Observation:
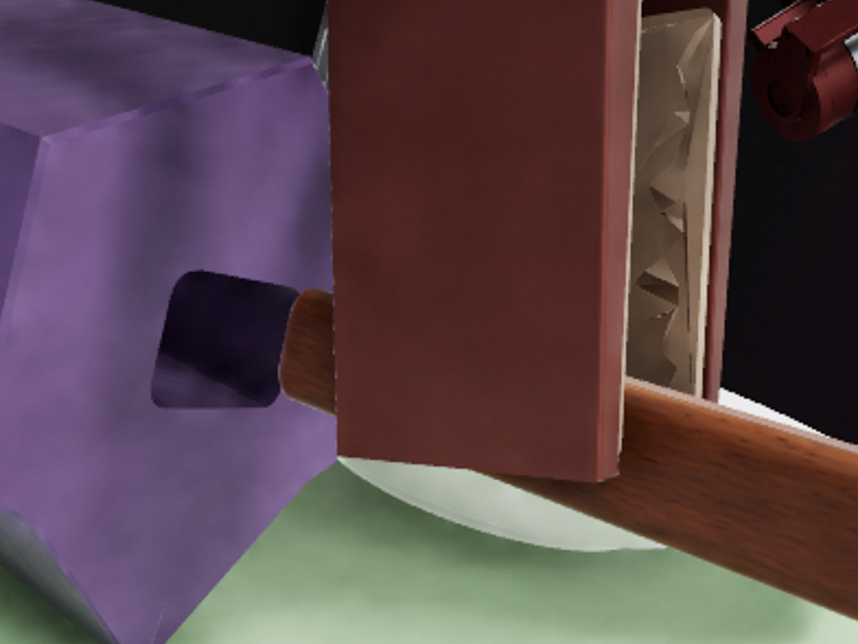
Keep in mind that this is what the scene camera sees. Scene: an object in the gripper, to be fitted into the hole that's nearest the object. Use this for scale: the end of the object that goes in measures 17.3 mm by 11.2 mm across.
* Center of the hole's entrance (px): [232, 345]
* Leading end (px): [321, 342]
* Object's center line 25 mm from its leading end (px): [525, 414]
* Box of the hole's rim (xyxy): [141, 265, 310, 408]
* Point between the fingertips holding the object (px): [539, 444]
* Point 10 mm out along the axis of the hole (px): [289, 373]
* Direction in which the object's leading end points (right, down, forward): [-0.80, -0.32, 0.50]
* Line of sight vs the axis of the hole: 48 degrees
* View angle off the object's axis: 51 degrees
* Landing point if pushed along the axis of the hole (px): [197, 285]
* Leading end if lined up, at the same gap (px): [348, 402]
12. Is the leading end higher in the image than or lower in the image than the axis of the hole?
Higher
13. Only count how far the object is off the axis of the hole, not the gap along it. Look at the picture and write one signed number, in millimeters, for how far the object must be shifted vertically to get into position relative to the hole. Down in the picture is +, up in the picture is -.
+5 mm
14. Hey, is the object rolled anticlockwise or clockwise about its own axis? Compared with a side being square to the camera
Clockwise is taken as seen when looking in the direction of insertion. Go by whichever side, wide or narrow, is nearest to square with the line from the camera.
Anticlockwise
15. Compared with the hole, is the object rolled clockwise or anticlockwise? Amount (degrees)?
1 degree clockwise
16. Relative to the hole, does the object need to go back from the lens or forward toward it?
Back from the lens, 9 mm.
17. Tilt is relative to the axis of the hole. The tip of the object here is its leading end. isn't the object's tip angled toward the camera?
no
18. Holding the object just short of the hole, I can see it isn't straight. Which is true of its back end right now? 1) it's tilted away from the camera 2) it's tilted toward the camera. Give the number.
2
